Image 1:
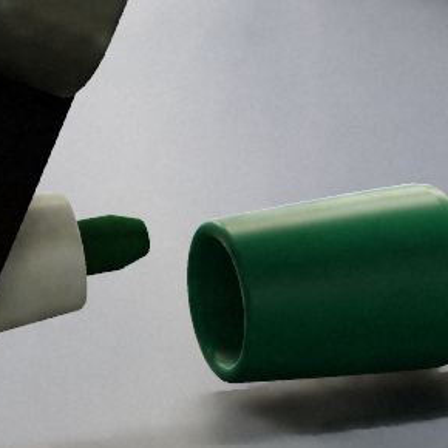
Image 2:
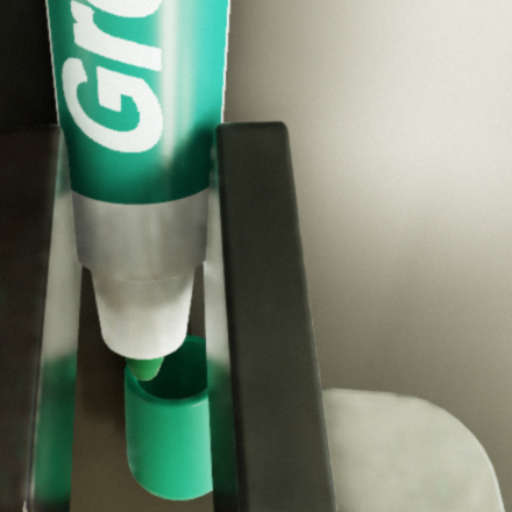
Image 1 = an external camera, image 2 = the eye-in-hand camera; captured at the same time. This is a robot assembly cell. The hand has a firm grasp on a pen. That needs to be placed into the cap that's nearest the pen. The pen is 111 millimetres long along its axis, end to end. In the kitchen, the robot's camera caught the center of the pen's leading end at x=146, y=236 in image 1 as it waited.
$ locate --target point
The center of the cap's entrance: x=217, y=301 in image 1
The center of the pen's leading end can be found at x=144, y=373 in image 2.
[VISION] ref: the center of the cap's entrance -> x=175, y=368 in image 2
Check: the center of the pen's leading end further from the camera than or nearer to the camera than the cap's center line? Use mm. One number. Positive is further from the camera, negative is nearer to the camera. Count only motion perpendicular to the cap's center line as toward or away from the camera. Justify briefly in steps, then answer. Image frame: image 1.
Image 1: leading end at x=146, y=236, cap at x=217, y=301
Image 2: leading end at x=144, y=373, cap at x=175, y=368
Let g be the gap along the axis, d the offset away from image 1's camera, and s the offset downward in image 1
s ≈ -7.0 mm
In image 1 it looks 5.6 mm out along the axis: 0.94 g + 0.34 d = 5.6
In image 2 it looks -4.3 mm across the axis (right is positive): 0.96 d - 0.28 s = -4.3
Solving: g = 8.3 mm, d = -6.5 mm
Final answer: -6.5
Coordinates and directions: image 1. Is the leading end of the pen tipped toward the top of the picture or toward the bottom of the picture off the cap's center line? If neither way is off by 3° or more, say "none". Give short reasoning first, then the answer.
Leading end at x=146, y=236
10 mm back along its center line: x=41, y=255
If it were straight, that would be at x=43, y=250
The difference has a component of 4.8 px toward the bottom of the picture
At about 10.95 px/mm, that's 4.8 / 10.95 = 0.4 mm
Its back end leans asin(0.4 / 10) = 2° that way, so its leading end points toward the top of the picture
Final answer: none
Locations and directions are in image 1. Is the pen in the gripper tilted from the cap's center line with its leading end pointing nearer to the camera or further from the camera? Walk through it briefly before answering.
Leading end at x=146, y=236
10 mm back along its center line: x=41, y=255
If it were straight, that would be at x=43, y=250
The difference has a component of 3.9 px further from the camera
At about 3.2 px/mm, that's 3.9 / 3.2 = 1.2 mm
Its back end leans asin(1.2 / 10) = 7° that way, so its leading end points nearer to the camera
Final answer: nearer
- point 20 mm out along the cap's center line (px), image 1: x=17, y=331
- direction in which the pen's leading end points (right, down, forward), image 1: [0.95, -0.19, 0.23]
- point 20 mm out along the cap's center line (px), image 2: x=162, y=267
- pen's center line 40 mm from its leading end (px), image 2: x=138, y=86
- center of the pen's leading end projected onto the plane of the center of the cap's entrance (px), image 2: x=151, y=413
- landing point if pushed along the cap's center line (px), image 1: x=230, y=224
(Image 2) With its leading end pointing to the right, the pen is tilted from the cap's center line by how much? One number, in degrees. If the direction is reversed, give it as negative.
-6
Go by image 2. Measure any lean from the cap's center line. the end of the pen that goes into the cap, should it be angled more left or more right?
right
